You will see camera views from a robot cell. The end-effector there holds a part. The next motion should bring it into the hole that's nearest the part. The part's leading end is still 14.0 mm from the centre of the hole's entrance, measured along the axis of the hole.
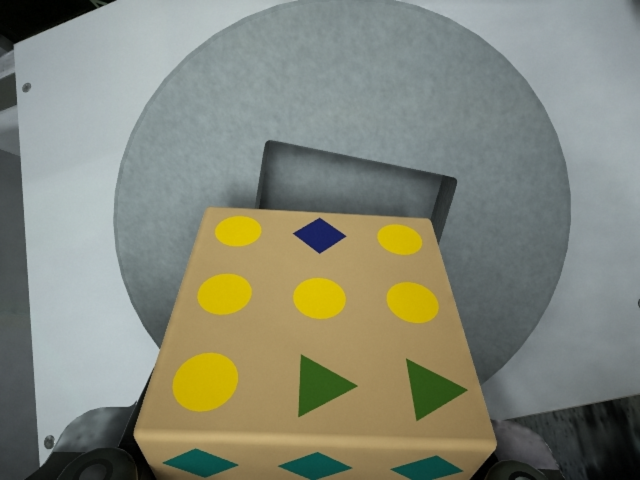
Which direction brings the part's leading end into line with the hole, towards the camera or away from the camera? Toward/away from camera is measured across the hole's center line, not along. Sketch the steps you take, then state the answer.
Leading end at (313, 284), hole at (342, 250)
Gap along the axis ≈ 14.0 mm
Pushed straight in, it lands at (313, 267)
Its miss has a component of 14.8 px away from the camera
Scale that way ≈ 2.84 px/mm
Offset = 14.8 / 2.84 = 5.2 mm
=> Towards

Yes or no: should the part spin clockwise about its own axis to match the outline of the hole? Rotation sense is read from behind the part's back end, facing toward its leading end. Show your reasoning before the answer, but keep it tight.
Across its leading end, its midline runs from (216, 280) to (408, 289)
Matched to the hole, that would run from (216, 271) to (404, 297)
So it's rolled about 8° counterclockwise
=> Yes

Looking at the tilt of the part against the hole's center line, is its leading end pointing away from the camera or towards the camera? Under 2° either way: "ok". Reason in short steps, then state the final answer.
Leading end at (313, 284)
50 mm back along its center line: (310, 461)
If it were straight, that would be at (311, 394)
The difference has a component of 82.9 px away from the camera
At about 4.04 px/mm, that's 82.9 / 4.04 = 20.5 mm
Its back end leans asin(20.5 / 50) = 24° that way, so its leading end points towards the camera
=> Towards

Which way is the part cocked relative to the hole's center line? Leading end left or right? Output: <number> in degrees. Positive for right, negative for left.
2

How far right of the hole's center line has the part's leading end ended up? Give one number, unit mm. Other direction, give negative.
-9.9

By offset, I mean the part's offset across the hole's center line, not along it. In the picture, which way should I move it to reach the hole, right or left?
right
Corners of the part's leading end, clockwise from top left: (205, 203), (431, 215), (391, 343), (224, 336)
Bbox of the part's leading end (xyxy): [205, 203, 431, 343]
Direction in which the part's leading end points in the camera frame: [0.00, -0.68, 0.74]
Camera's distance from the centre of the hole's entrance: 13.9 cm
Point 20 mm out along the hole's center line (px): (346, 274)
